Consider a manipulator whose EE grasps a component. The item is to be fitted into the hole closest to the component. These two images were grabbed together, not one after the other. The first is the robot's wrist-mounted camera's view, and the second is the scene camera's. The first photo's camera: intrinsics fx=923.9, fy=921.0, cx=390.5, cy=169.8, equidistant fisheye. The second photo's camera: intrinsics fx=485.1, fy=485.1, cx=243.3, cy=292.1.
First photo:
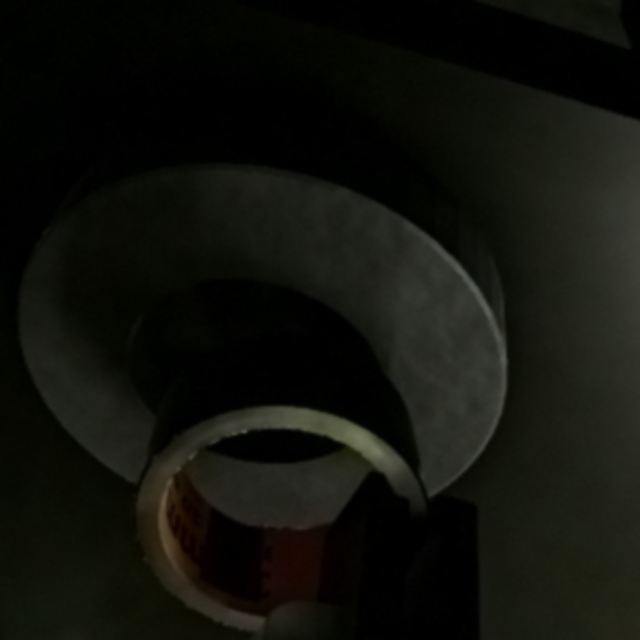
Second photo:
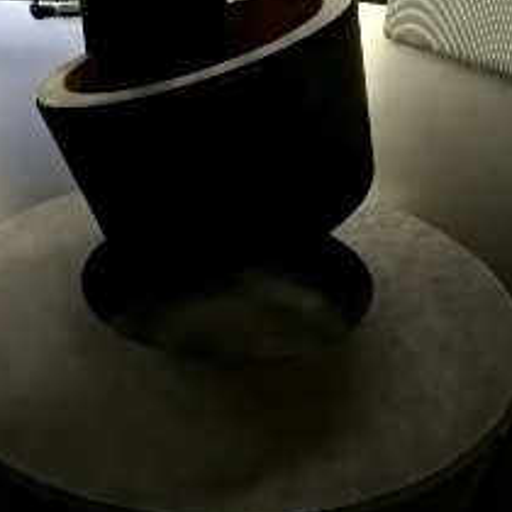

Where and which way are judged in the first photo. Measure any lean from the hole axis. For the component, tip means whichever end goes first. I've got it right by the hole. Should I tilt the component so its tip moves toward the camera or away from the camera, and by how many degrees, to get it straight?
Tip toward the camera, 18.7°

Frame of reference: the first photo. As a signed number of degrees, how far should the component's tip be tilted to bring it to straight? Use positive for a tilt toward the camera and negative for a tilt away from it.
+18.7°

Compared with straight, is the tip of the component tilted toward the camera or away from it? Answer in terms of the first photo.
The tip is tilted 18.7° away from the camera.

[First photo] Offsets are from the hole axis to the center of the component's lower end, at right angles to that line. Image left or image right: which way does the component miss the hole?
Image right

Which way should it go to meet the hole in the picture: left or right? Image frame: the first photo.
Left

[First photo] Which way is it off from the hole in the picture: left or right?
Right

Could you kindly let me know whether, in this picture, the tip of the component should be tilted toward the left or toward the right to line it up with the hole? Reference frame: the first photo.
The tip should be tilted toward the right.

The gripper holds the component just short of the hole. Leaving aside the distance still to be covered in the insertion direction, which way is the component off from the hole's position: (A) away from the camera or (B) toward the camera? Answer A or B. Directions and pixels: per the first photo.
A

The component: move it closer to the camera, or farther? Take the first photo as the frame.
Closer

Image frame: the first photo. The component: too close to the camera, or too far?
Too far
